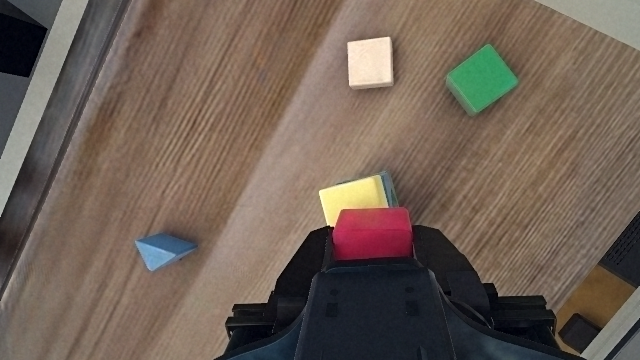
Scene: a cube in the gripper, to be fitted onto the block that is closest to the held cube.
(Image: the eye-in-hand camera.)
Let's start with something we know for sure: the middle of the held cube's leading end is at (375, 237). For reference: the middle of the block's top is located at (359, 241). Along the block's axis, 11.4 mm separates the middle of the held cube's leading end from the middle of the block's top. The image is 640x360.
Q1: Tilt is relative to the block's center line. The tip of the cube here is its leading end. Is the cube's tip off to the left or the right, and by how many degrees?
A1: The left, 7°
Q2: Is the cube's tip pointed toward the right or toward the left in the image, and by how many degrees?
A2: Toward the left, 7°
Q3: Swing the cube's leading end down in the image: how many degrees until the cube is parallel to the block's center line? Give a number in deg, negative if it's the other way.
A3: 10
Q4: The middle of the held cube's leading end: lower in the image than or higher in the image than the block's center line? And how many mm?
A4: 4.8 mm higher
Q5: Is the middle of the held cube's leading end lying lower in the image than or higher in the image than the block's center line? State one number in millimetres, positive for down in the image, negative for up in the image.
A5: -4.8
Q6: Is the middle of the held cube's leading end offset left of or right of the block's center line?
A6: right
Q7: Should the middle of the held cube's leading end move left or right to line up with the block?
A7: left
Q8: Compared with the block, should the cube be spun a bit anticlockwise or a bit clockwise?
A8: anticlockwise
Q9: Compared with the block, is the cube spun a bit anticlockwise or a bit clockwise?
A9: clockwise
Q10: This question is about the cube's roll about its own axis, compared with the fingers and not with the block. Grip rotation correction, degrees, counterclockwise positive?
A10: +2°
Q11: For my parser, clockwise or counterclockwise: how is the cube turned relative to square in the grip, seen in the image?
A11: clockwise
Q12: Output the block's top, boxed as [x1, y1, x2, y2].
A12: [318, 176, 402, 303]
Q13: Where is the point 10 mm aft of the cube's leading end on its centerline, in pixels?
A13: (375, 246)
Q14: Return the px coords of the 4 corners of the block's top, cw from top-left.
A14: (318, 190), (372, 176), (402, 295), (347, 303)
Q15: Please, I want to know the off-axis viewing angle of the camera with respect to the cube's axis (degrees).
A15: 22
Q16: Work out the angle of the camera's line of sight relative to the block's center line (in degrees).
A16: 16
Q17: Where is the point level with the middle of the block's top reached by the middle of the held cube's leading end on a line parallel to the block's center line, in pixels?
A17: (378, 232)
